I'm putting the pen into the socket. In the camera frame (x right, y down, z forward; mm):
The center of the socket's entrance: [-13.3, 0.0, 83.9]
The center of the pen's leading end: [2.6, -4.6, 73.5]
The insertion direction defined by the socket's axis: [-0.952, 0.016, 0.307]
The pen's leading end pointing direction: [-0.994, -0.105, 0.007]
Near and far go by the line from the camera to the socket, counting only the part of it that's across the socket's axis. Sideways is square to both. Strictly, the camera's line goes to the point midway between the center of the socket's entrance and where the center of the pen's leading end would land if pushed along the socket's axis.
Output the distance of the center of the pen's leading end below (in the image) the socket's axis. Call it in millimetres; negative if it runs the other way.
-4.5
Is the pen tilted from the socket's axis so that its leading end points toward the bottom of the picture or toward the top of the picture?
up
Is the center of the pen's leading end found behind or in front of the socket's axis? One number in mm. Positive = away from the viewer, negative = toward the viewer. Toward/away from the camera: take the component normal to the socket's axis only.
-4.8
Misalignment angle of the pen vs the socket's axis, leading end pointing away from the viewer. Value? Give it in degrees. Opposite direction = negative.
-17
